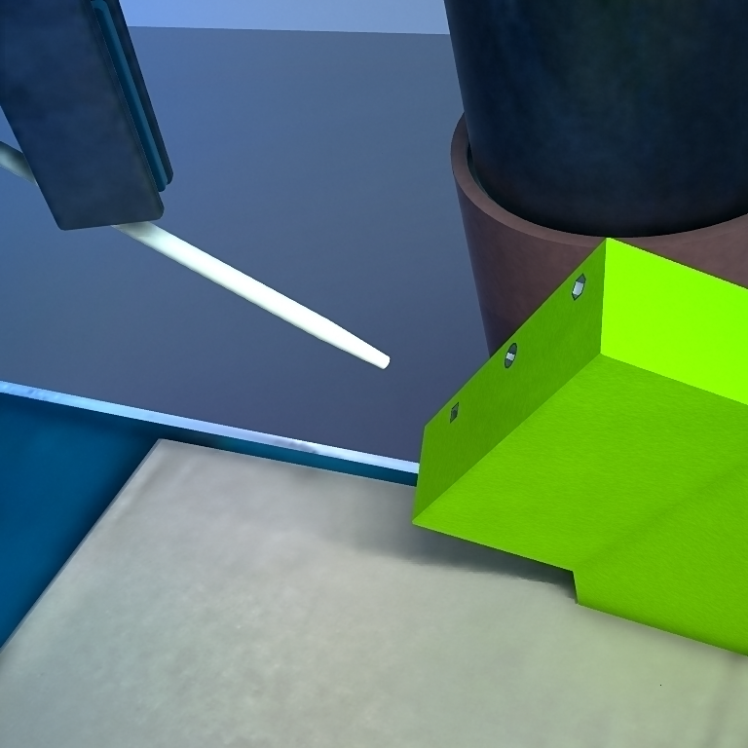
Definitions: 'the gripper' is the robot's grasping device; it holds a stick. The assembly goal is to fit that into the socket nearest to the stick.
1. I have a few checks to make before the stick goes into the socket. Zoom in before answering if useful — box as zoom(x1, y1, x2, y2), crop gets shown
zoom(260, 190, 560, 490)
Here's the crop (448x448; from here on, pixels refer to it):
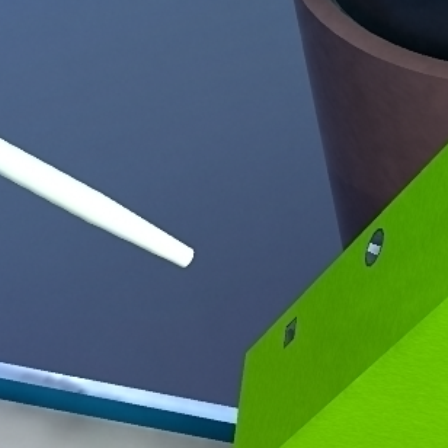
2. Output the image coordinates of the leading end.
(189, 259)
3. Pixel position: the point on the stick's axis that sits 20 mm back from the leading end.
(85, 202)
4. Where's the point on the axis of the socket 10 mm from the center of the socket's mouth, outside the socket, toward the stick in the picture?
(318, 228)
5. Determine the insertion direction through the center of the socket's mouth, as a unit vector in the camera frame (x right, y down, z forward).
[0.92, 0.30, 0.24]
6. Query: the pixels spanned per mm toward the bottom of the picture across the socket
6.2
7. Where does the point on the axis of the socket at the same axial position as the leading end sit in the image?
(216, 193)
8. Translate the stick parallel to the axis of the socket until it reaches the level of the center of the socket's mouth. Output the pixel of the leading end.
(346, 310)
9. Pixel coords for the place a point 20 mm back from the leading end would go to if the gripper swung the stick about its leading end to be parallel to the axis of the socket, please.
(71, 220)
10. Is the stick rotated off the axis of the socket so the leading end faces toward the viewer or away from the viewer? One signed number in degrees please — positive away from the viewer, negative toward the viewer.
8.8
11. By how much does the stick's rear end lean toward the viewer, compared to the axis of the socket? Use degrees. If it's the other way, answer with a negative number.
8.8
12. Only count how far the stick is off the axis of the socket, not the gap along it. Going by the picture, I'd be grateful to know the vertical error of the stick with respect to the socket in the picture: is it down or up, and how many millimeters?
Down, 11 mm
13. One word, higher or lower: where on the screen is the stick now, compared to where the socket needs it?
lower
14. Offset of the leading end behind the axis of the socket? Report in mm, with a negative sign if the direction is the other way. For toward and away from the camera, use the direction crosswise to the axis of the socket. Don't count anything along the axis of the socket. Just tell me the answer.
3
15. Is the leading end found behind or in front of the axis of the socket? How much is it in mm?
Behind, 3 mm
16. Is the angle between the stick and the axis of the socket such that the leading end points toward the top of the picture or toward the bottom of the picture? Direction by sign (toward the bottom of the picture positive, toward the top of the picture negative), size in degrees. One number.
9.8
